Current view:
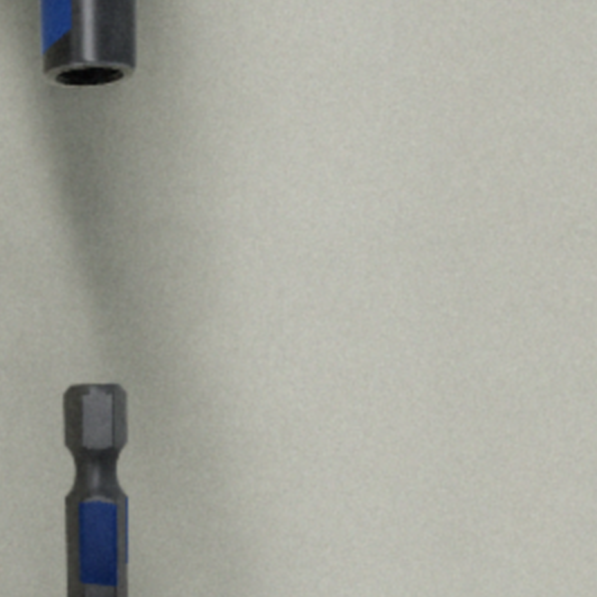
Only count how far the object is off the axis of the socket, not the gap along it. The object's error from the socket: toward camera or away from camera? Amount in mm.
Toward camera, 6 mm.
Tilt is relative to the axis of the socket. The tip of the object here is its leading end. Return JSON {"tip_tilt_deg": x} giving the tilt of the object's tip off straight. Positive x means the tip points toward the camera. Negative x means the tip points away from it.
{"tip_tilt_deg": -3}
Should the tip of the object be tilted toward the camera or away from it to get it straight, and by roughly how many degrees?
Toward the camera, 3°
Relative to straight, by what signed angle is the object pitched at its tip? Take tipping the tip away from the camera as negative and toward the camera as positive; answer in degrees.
-3°
